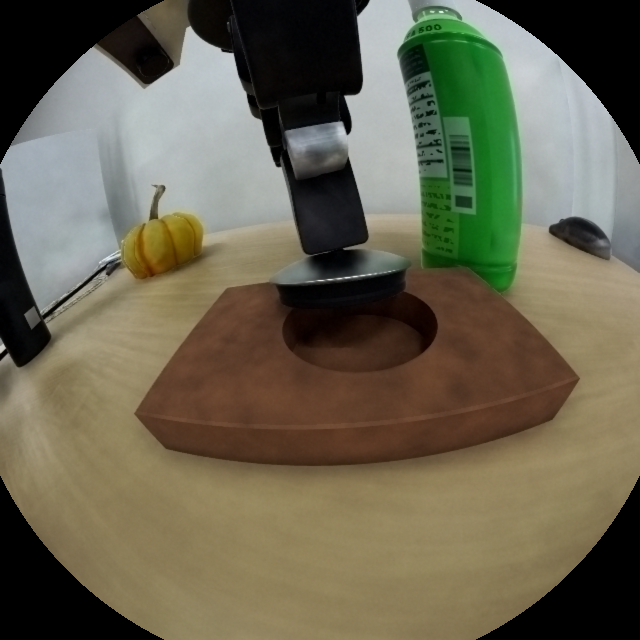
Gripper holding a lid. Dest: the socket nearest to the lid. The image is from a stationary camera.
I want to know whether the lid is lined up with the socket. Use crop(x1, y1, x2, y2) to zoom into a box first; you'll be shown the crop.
crop(180, 190, 510, 520)
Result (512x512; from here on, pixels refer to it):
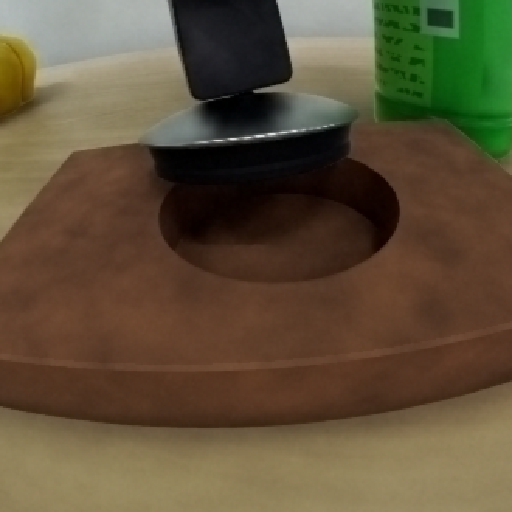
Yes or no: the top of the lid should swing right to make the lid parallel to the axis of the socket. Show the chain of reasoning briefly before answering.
Bottom at (252, 155)
10 mm back along its center line: (247, 113)
If it were straight, that would be at (248, 115)
The difference has a component of 1.8 px left
At about 4.42 px/mm, that's 1.8 / 4.42 = 0.4 mm
Its top leans asin(0.4 / 10) = 2° that way, so its bottom points right
=> Yes
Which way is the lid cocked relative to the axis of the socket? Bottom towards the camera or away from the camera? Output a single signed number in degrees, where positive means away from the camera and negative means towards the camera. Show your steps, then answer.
If it were straight, the lid would be seen about 65° from end-on
It's seen about 78° from end-on
Its top leans 78 - 65 = 13° away from the camera, so its bottom points towards the camera
=> -13
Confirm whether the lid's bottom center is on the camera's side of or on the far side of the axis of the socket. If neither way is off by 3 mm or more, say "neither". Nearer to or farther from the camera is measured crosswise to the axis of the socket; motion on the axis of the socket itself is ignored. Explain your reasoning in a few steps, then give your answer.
Bottom at (252, 155), socket at (278, 197)
Gap along the axis ≈ 5.4 mm
Pushed straight in, it lands at (254, 176)
Its miss has a component of 23.4 px away from the camera
Scale that way ≈ 2.17 px/mm
Offset = 23.4 / 2.17 = 10.8 mm
=> Far side
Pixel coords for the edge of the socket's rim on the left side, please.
(160, 205)
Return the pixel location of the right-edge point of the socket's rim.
(393, 190)
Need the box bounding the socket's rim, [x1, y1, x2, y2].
[158, 148, 399, 282]
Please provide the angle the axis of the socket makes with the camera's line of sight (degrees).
58 degrees
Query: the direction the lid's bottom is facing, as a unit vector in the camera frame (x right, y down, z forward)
[0.14, 0.94, 0.31]
